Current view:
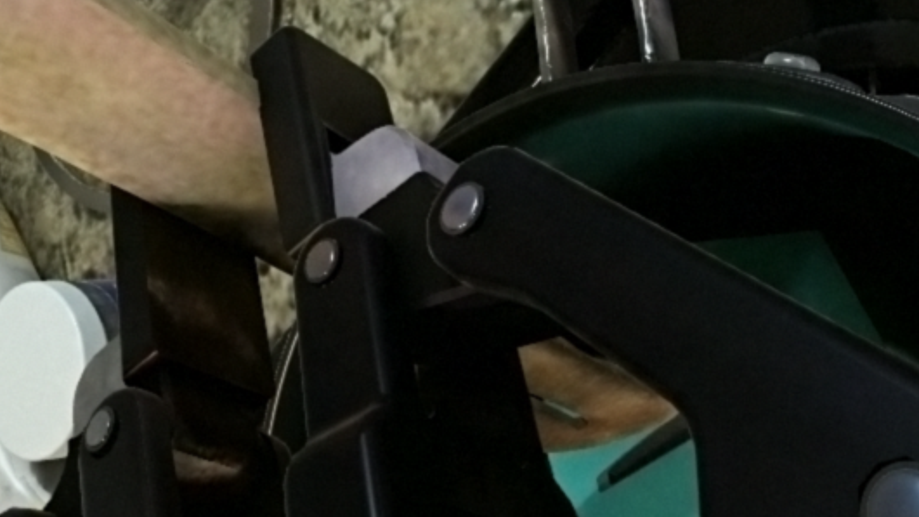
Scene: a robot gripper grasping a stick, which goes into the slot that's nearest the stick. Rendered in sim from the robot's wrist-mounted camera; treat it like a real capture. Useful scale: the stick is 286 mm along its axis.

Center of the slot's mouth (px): (703, 414)
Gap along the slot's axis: 5 mm
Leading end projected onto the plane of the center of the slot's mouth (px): (697, 412)
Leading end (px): (684, 404)
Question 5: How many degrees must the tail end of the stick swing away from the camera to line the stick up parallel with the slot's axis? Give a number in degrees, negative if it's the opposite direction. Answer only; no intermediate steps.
6
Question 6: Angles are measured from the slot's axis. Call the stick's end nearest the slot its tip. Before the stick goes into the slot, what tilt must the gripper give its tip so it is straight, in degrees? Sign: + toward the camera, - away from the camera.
+6°
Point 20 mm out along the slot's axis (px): (649, 383)
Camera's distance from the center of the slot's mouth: 26.1 cm
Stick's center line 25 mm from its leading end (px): (623, 371)
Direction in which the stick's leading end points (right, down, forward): [0.64, 0.45, 0.62]
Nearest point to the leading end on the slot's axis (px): (690, 407)
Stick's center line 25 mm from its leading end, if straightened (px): (614, 364)
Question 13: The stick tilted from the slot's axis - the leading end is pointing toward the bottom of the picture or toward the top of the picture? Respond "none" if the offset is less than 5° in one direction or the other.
none
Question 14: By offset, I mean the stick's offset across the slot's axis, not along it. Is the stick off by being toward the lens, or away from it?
Away from the lens, 2 mm.
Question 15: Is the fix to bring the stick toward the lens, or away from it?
Toward the lens, 2 mm.
